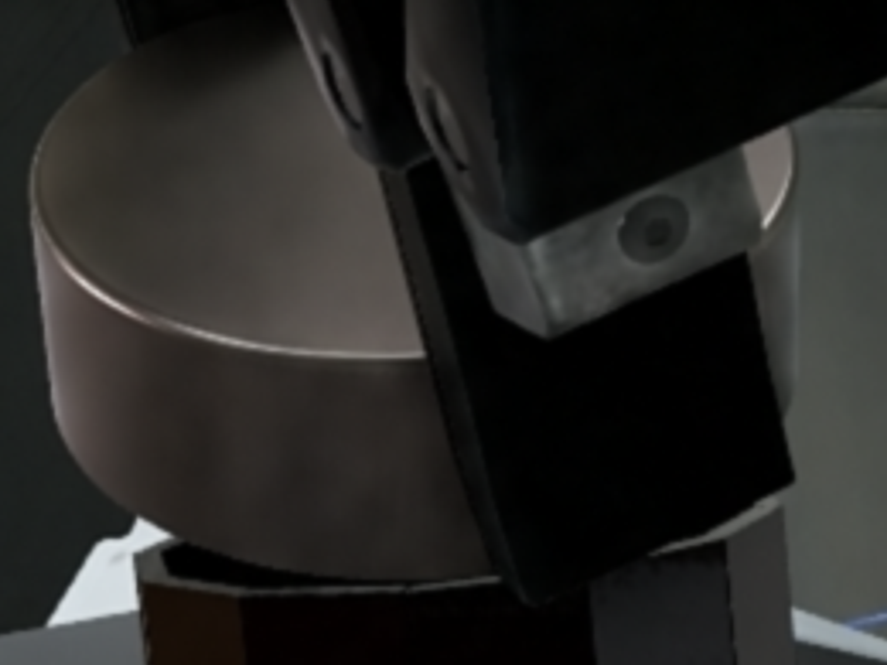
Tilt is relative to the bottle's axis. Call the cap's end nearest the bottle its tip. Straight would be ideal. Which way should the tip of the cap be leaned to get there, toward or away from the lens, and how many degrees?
Toward the lens, 24.7°
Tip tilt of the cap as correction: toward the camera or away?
As correction, the tip should be tilted 24.7° toward the camera.
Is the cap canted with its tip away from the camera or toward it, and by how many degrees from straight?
Tip away from the camera, 24.7°
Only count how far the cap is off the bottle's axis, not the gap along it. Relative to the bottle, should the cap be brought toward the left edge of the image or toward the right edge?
It should be brought toward the right edge.
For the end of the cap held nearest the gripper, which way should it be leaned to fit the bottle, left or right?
left
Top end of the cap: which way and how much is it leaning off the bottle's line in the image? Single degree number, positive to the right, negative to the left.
2.6°
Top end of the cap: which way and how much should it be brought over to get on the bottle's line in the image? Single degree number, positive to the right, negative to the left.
-2.6°
